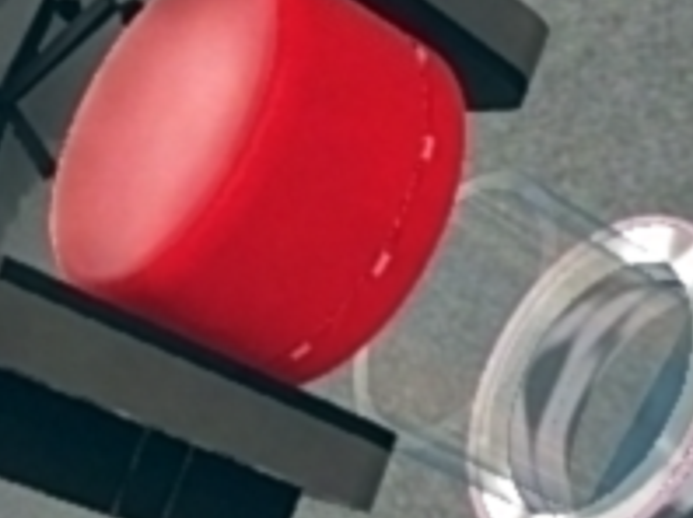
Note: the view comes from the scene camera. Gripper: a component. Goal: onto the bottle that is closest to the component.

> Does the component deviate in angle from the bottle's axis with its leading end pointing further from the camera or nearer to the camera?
further
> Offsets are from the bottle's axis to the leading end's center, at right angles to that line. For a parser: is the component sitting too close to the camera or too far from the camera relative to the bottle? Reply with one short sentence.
It is too far from the camera.
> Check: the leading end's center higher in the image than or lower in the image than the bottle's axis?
higher
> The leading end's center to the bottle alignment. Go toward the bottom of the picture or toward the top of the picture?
down
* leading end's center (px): (333, 212)
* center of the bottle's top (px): (449, 307)
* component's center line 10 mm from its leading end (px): (233, 158)
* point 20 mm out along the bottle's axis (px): (245, 195)
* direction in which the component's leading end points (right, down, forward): [0.63, 0.34, 0.69]
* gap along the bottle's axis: 9.8 mm
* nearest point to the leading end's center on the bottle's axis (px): (355, 255)
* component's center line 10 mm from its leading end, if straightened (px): (229, 154)
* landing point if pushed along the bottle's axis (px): (425, 264)
